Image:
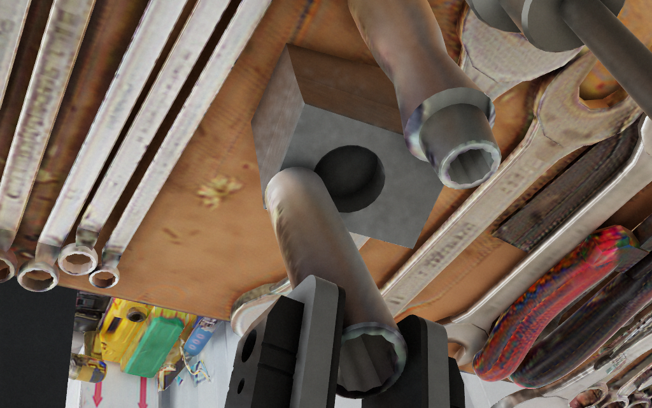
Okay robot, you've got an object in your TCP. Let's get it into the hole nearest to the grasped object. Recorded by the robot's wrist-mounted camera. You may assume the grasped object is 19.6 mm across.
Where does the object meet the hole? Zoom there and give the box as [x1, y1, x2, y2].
[110, 40, 430, 360]
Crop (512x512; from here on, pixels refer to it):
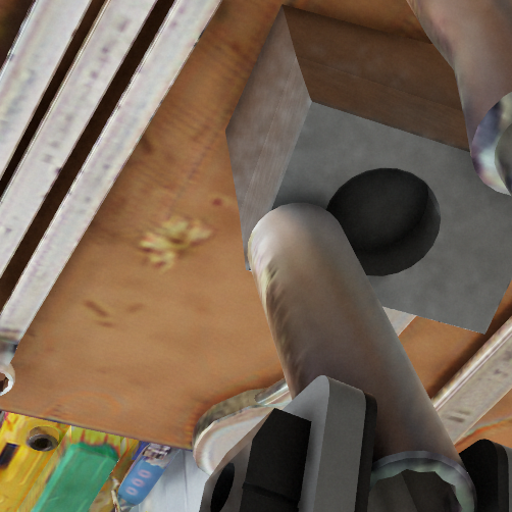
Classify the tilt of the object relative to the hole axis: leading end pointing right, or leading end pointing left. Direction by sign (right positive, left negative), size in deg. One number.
-4.4
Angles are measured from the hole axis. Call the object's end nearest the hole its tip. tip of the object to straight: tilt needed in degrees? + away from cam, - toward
-3.1°
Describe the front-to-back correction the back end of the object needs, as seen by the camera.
Leaning away from the camera
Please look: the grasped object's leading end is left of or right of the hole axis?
left
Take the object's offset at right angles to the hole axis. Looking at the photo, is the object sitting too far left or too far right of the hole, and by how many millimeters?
Too far left, 18 mm
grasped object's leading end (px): [297, 249]
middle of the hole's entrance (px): [382, 223]
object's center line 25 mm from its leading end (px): [319, 302]
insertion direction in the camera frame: [-0.14, -0.45, 0.88]
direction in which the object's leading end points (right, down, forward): [-0.20, -0.38, 0.90]
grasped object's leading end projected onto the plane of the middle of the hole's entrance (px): [296, 246]
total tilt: 5.4°
